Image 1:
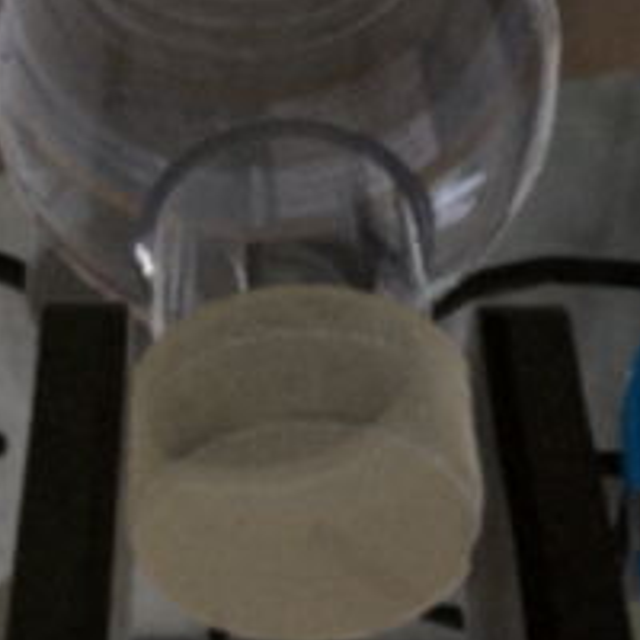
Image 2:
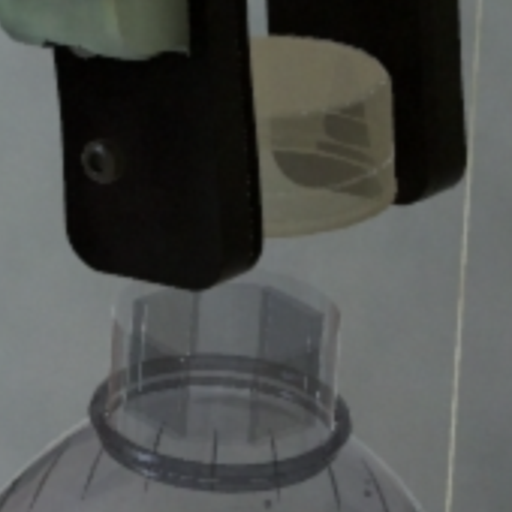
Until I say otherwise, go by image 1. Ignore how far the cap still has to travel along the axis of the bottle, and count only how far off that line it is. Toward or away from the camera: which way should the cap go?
Away from the camera

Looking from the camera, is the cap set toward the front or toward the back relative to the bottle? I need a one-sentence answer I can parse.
It is set toward the front.

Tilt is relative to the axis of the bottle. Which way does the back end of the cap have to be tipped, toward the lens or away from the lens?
Toward the lens
